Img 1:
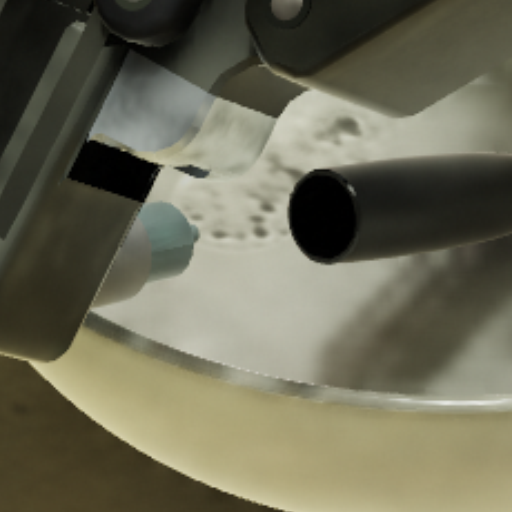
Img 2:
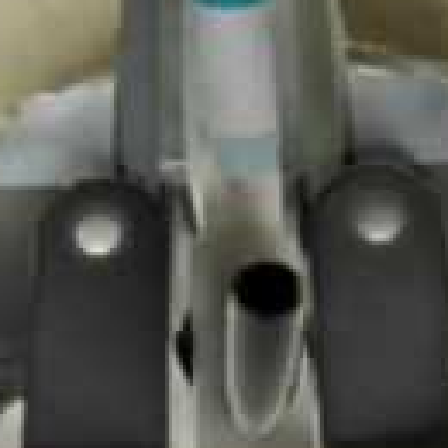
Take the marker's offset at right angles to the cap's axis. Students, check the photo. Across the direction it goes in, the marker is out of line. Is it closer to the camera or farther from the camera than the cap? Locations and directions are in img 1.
Closer

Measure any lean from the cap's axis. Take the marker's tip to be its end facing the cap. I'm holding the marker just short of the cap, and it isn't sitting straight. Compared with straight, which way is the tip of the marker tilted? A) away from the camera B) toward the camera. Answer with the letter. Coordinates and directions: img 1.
A

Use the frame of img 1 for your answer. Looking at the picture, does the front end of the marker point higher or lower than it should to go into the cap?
higher

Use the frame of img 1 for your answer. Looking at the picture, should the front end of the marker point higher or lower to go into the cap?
lower

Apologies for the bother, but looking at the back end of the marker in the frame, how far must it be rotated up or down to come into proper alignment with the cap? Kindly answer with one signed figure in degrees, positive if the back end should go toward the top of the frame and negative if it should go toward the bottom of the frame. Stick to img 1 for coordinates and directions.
+3°
